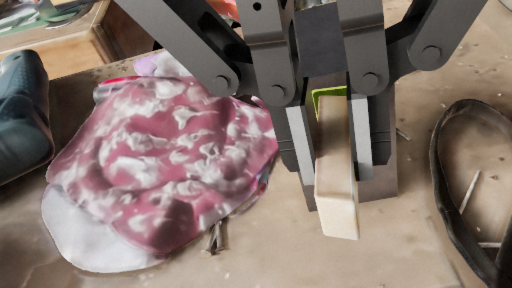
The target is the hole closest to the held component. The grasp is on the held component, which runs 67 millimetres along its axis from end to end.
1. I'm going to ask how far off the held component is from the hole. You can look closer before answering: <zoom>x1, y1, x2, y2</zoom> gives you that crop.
<zoom>240, 20, 460, 240</zoom>
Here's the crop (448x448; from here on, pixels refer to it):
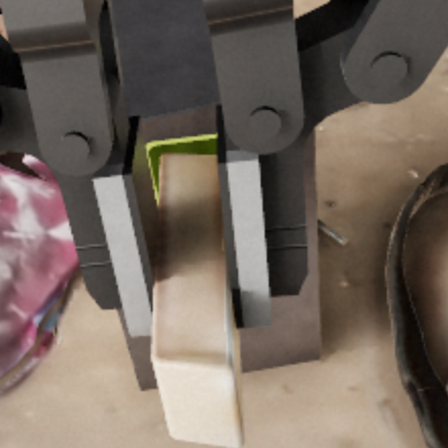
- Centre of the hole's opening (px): (198,181)
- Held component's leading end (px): (197,184)
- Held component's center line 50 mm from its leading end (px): (193,339)
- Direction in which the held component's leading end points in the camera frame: [0.16, -0.62, 0.77]
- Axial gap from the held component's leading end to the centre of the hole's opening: 3.2 mm
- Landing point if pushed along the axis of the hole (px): (194,175)
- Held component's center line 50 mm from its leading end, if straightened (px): (241,363)

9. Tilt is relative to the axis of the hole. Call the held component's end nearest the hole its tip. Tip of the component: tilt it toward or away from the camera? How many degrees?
Toward, 10°

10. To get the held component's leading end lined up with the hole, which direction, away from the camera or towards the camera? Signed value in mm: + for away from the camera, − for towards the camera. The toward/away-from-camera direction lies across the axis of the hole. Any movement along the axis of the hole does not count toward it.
2.0

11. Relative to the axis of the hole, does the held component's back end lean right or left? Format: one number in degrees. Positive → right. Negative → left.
-8

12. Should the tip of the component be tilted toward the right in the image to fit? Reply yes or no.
no
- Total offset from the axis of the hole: 2.1 mm
